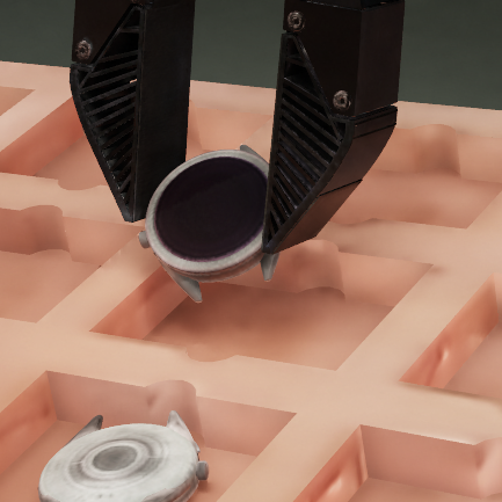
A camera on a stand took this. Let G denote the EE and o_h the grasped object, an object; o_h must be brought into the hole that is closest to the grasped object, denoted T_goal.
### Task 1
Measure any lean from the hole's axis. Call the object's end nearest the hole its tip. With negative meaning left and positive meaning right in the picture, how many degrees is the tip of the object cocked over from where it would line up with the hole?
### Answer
12°
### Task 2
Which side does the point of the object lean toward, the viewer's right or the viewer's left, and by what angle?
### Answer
The viewer's right, 12°
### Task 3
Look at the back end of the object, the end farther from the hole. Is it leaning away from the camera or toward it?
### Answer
Toward it
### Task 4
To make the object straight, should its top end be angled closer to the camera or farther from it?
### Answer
It should be angled farther from the camera.
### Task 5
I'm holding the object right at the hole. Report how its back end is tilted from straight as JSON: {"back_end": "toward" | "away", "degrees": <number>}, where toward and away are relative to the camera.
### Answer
{"back_end": "toward", "degrees": 29}
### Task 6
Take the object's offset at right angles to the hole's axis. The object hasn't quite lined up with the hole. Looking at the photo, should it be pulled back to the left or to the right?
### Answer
It should be pulled back to the right.
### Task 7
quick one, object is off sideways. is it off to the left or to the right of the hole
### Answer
to the left
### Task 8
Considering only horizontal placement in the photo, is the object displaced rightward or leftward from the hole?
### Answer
It's displaced leftward.
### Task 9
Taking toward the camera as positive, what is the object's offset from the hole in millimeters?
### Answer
-24.5 mm
